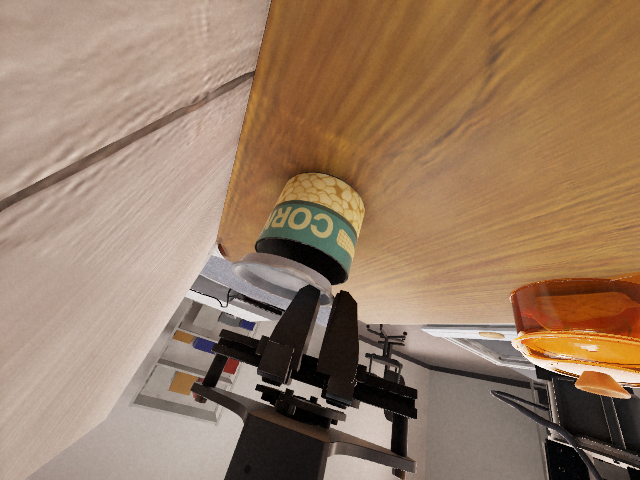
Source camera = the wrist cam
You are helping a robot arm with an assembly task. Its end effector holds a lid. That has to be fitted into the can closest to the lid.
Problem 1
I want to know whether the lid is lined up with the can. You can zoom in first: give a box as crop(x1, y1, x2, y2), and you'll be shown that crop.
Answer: crop(190, 170, 360, 340)
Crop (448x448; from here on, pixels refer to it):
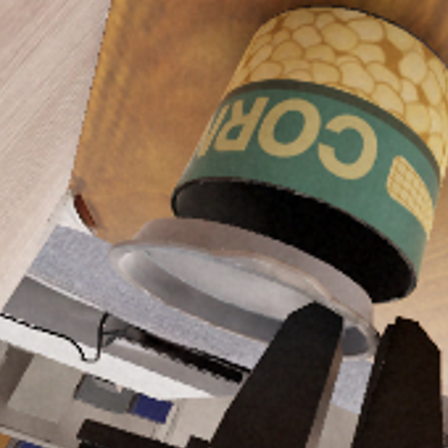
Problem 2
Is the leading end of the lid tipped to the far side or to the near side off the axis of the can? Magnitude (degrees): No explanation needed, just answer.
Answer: Near side, 1.4 deg
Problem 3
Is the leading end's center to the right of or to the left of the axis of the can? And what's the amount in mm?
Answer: Left, 6 mm
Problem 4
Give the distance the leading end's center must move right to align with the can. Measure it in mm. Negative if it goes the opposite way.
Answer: 6
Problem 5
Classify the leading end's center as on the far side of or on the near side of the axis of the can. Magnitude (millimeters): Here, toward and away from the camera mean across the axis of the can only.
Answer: Near side, 1 mm
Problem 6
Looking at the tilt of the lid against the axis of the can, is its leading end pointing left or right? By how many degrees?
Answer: Left, 1.0 deg
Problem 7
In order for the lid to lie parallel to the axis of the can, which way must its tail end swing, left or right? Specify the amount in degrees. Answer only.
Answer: Left, 1.0 deg
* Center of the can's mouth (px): [291, 250]
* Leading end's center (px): [256, 277]
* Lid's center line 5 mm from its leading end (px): [249, 296]
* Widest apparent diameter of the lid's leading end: 249 px
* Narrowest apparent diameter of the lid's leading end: 71 px
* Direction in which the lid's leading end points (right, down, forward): [0.28, -0.84, 0.46]
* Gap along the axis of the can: 10 mm
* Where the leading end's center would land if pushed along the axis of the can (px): [271, 241]
